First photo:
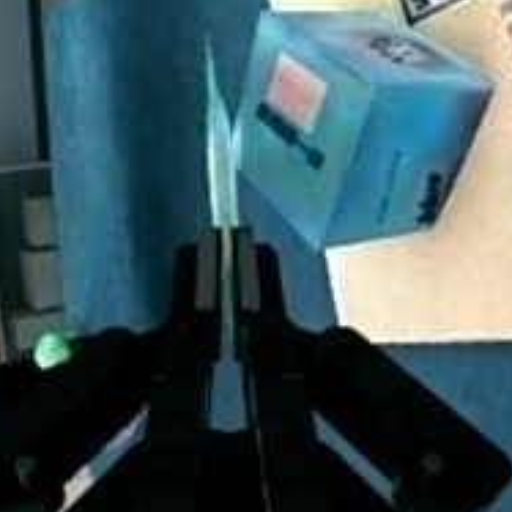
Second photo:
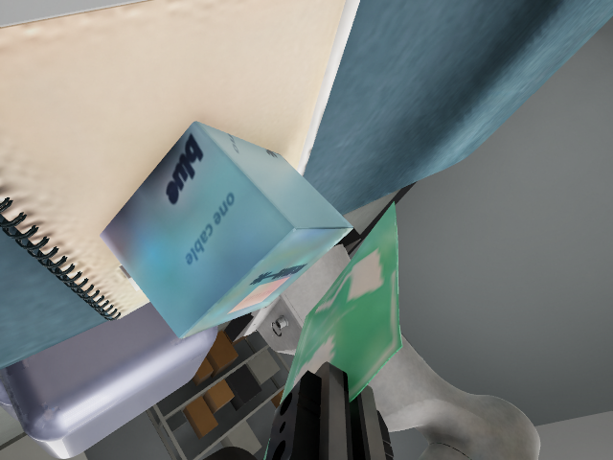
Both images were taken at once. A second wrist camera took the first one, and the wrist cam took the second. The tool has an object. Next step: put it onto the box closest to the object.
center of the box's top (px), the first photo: (288, 126)
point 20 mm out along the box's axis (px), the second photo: (302, 310)
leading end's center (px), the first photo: (234, 174)
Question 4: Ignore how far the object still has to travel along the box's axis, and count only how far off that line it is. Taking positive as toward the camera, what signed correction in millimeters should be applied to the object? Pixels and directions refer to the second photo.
-16 mm
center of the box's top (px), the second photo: (278, 277)
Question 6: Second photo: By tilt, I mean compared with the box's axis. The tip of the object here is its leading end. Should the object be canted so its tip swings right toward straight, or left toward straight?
Right
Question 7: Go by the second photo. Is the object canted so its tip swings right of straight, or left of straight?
Left
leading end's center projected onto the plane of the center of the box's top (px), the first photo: (298, 167)
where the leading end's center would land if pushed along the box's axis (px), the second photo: (281, 264)
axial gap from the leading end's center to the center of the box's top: 30 mm
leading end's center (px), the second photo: (322, 318)
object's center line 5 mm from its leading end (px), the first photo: (220, 175)
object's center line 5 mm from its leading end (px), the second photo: (332, 324)
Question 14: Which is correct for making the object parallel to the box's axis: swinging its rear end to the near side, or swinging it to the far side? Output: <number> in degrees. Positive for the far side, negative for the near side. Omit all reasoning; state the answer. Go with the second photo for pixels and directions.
-16
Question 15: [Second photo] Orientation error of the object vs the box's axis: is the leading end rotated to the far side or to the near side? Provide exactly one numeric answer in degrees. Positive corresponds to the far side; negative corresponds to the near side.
-16
